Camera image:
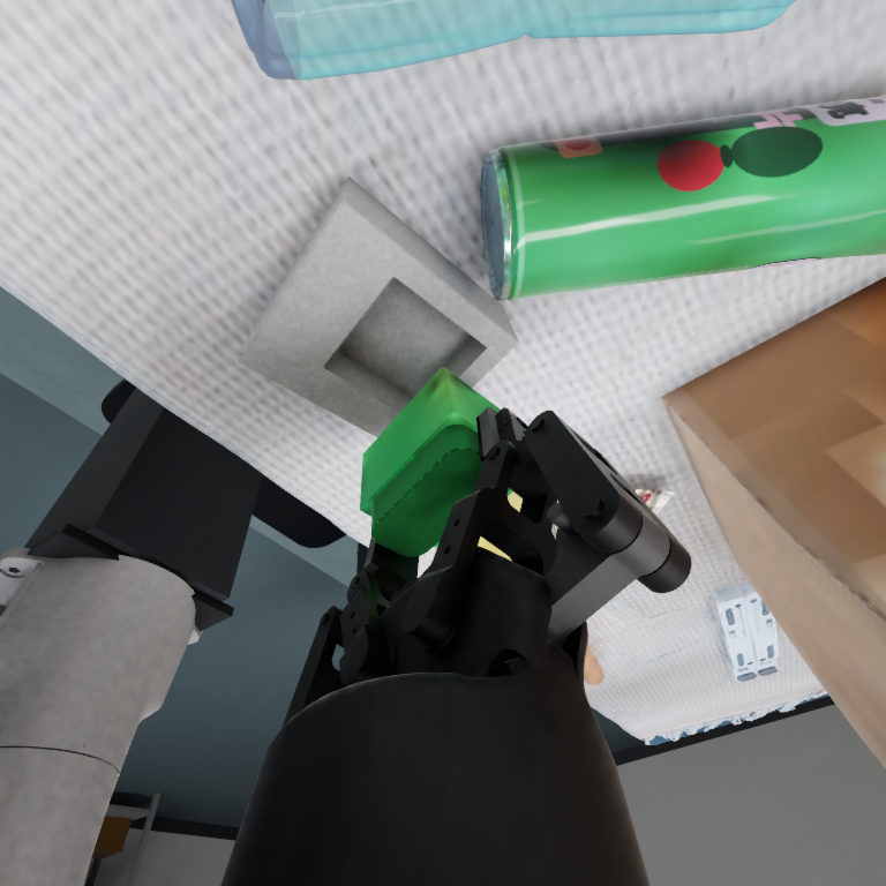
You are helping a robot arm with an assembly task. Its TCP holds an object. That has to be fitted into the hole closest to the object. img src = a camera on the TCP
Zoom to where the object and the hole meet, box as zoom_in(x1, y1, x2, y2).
zoom_in(210, 170, 660, 620)
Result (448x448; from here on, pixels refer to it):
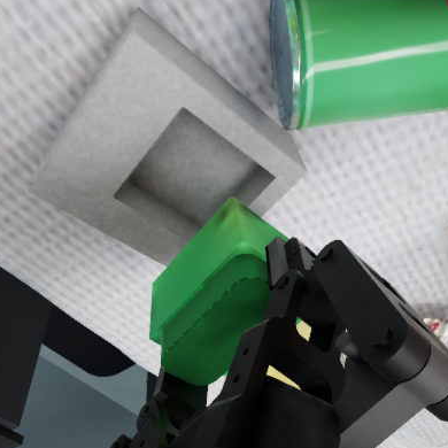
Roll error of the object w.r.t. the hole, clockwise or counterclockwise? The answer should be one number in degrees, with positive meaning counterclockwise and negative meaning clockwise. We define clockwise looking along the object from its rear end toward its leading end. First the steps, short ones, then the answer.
Across its leading end, its midline runs from [199, 312] to [280, 231]
Matched to the hole, that would run from [200, 313] to [279, 231]
So it's rolled about 1° clockwise
So: -1
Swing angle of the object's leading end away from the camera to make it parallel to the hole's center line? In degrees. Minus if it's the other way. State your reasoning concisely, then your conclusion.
Leading end at [237, 274]
30 mm back along its center line: [245, 311]
If it were straight, that would be at [244, 316]
The difference has a component of 4.8 px toward the camera
At about 1.52 px/mm, that's 4.8 / 1.52 = 3.2 mm
Its rear end leans asin(3.2 / 30) = 6° that way, so its leading end points away from the camera
So: -6
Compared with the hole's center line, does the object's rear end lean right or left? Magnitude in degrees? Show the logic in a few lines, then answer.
Leading end at [237, 274]
30 mm back along its center line: [245, 311]
If it were straight, that would be at [244, 316]
The difference has a component of 1.1 px right
At about 2.19 px/mm, that's 1.1 / 2.19 = 0.5 mm
Its rear end leans asin(0.5 / 30) = 1° that way, so its leading end points left
So: 1° right
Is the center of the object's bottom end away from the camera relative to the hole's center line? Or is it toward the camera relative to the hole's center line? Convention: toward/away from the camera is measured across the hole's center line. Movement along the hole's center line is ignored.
away
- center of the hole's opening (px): [194, 187]
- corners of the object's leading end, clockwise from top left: [231, 195], [322, 263], [242, 337], [151, 284]
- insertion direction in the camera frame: [-0.10, -0.65, 0.75]
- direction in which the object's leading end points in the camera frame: [-0.11, -0.57, 0.82]
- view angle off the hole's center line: 30°
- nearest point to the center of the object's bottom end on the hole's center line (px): [198, 236]
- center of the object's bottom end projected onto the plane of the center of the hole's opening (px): [229, 223]
